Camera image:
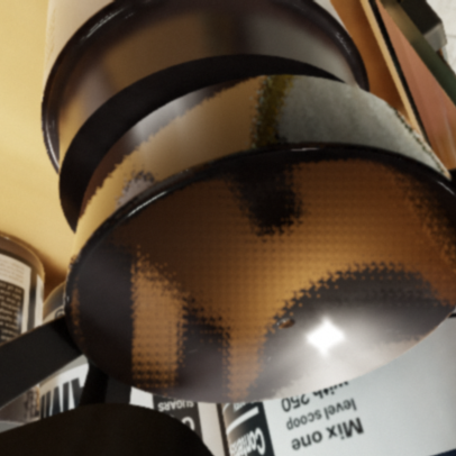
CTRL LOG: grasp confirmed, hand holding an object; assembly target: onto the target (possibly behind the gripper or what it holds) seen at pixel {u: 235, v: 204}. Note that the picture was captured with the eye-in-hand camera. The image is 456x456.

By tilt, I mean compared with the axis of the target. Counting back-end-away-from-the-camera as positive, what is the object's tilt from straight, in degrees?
-10.2 degrees
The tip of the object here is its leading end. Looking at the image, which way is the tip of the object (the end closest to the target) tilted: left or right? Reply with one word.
right
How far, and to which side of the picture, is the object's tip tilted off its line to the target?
2.8° to the right
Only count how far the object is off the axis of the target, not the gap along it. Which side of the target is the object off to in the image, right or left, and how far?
Right, 6.0 mm
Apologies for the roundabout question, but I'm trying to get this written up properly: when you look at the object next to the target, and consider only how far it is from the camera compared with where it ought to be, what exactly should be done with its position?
Move it closer to the camera
